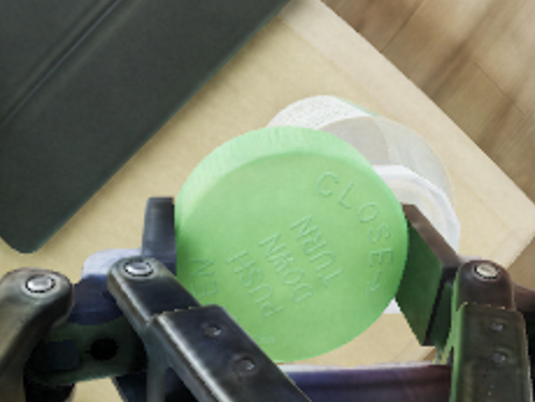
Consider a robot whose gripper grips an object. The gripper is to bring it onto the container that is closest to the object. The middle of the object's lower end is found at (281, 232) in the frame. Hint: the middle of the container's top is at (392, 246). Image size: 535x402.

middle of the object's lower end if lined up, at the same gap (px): (435, 298)
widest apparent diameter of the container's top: 149 px
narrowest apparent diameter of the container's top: 132 px
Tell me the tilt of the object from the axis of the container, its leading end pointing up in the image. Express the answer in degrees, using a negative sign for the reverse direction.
9.1
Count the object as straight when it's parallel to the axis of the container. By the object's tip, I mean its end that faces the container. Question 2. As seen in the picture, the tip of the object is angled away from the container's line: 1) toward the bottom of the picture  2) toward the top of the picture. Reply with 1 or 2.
2
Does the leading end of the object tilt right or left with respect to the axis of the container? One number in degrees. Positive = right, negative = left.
-3.5
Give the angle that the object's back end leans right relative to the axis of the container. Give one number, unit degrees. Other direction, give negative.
3.5
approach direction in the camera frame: [0.09, -0.20, 0.98]
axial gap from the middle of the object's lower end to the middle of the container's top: 47.7 mm
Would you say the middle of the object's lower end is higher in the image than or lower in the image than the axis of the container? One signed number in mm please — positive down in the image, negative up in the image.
-19.4
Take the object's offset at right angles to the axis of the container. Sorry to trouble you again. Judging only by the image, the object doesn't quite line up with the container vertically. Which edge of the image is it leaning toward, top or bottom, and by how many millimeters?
Top, 19.4 mm
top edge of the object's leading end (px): (289, 125)
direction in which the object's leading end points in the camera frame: [0.03, -0.35, 0.93]
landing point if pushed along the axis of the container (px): (266, 190)
